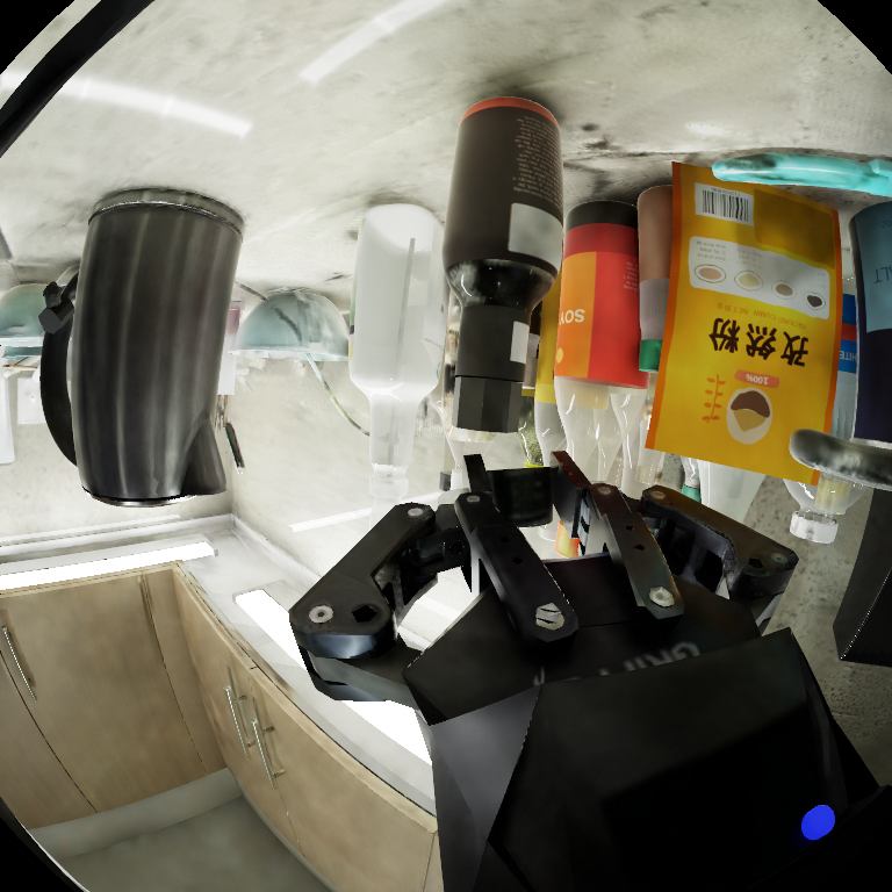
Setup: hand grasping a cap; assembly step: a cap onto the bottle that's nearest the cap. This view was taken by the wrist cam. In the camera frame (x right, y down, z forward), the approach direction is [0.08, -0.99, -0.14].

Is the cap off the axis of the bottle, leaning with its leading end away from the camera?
yes
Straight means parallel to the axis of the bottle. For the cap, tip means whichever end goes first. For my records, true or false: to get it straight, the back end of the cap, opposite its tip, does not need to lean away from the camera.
False
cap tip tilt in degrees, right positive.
-9.6
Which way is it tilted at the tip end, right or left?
left
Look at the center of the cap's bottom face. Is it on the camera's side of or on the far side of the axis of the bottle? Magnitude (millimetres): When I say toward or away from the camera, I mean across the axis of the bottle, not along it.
Can't tell exactly from this view: somewhere between 12.0 mm to the camera's side and 10.0 mm to the far side. I'd look again from closer, or from another side.
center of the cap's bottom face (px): (513, 469)
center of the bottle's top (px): (484, 428)
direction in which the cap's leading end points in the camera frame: [-0.06, -1.00, 0.08]
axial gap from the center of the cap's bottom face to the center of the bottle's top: 16.6 mm
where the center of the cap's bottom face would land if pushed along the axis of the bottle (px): (517, 431)
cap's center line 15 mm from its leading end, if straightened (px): (509, 501)
